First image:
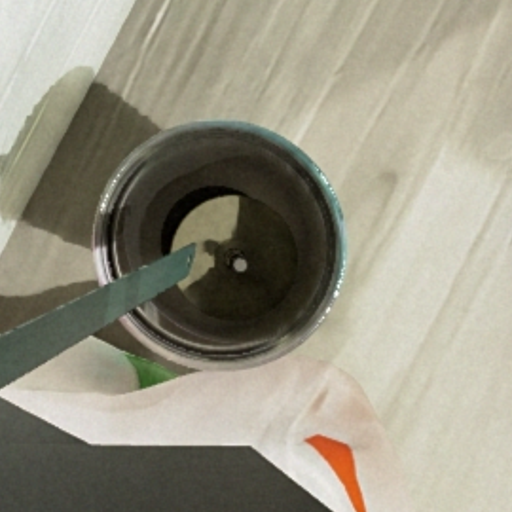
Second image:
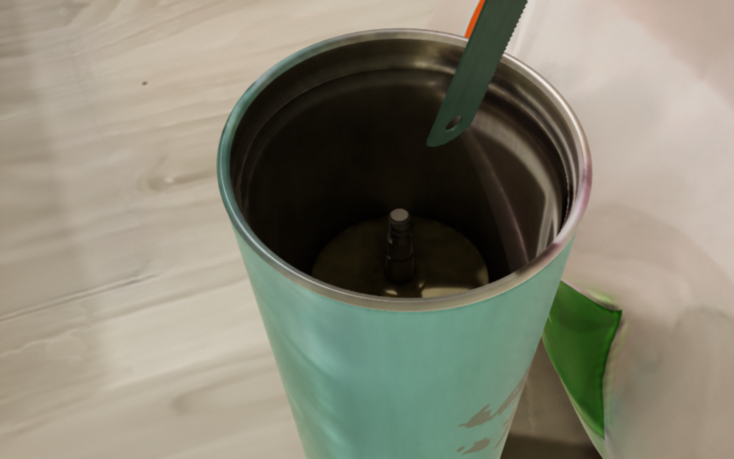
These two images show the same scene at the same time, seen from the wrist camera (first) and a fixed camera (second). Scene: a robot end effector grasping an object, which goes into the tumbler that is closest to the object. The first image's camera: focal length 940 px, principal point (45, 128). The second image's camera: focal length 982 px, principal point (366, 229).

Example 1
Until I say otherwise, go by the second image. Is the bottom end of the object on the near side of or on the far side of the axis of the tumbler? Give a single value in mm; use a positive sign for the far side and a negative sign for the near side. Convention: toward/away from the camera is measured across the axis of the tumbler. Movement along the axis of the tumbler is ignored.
-1.6
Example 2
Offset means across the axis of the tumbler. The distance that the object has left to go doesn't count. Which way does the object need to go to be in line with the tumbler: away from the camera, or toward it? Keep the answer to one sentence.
It needs to go away from the camera.
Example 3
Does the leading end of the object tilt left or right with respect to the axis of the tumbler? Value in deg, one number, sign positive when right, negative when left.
-12
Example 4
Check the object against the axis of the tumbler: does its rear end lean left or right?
Right
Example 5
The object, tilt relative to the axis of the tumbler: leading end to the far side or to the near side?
Far side
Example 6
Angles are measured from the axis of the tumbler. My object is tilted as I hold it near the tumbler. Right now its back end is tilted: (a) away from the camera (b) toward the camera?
b
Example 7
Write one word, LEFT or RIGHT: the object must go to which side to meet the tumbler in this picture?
LEFT
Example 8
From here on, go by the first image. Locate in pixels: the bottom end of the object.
(193, 255)
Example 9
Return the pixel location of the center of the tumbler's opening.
(216, 243)
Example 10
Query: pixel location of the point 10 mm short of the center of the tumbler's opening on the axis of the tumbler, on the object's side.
(216, 244)
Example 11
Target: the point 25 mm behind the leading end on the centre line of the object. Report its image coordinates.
(176, 265)
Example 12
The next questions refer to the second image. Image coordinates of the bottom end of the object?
(442, 143)
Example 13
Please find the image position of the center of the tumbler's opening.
(404, 150)
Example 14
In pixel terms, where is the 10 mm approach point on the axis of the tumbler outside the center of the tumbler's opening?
(405, 121)
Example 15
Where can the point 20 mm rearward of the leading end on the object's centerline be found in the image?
(466, 88)
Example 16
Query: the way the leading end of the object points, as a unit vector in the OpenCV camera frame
[-0.21, 0.55, 0.81]
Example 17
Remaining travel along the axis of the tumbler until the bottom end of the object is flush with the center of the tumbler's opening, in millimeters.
4.9 mm
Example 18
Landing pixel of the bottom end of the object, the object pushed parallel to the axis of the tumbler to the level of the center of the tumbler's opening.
(440, 157)
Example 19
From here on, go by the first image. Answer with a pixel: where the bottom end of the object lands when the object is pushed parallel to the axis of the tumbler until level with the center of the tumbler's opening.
(194, 255)
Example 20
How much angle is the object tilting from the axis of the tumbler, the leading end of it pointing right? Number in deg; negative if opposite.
11
